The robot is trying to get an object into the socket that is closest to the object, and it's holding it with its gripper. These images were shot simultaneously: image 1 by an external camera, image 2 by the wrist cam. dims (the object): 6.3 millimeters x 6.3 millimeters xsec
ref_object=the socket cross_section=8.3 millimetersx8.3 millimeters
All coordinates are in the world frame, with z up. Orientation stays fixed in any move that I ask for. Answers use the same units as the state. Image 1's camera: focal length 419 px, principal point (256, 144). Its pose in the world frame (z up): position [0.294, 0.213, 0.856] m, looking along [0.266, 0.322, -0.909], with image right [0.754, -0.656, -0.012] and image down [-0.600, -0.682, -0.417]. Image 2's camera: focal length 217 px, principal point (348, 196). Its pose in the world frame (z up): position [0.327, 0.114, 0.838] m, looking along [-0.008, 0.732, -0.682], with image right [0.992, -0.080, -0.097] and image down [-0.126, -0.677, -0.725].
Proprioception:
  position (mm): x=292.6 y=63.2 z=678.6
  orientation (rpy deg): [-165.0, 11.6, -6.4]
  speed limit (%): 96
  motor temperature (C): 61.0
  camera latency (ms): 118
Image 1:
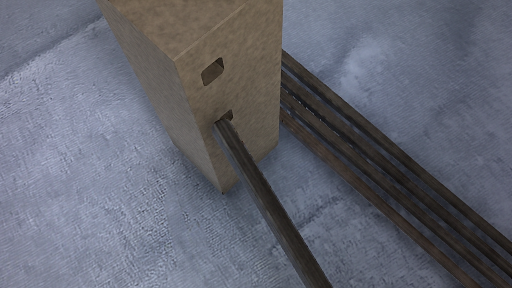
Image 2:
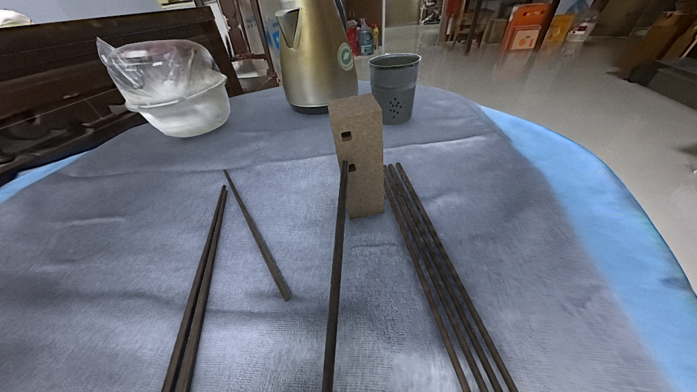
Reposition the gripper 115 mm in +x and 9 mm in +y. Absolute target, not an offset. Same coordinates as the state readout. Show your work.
Now at x=292.6 y=63.2 z=678.6
Move by x=115.0 y=9.0 z=0.0
x: 292.6 + 115.0 = 407.6
y: 63.2 + 9.0 = 72.2
z: 678.6 + 0.0 = 678.6
Answer: x=407.6 y=72.2 z=678.6
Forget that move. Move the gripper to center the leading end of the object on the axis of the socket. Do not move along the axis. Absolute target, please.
x=297.3 y=63.4 z=669.0
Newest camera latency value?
118 ms
